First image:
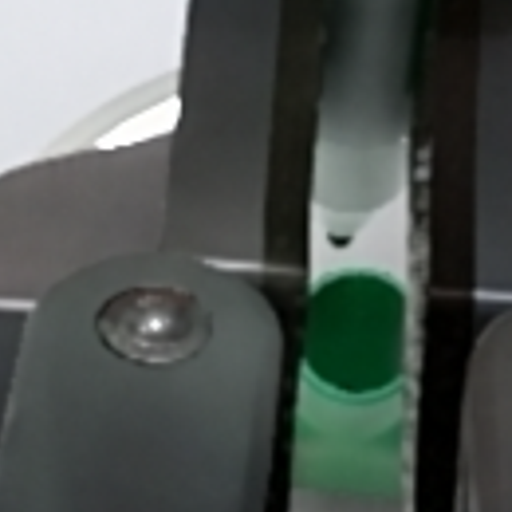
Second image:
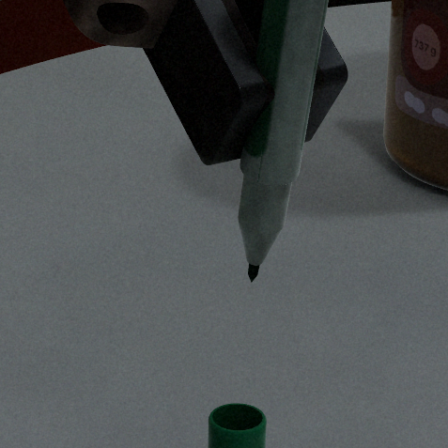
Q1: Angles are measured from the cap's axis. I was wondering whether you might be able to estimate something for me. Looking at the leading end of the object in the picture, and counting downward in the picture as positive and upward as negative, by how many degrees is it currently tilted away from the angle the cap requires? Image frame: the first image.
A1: +12°
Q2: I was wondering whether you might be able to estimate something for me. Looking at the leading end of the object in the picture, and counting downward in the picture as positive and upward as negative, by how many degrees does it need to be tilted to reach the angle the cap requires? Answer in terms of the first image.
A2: -12°
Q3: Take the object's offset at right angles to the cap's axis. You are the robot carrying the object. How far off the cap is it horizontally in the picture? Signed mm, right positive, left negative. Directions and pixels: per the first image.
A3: -2.4 mm
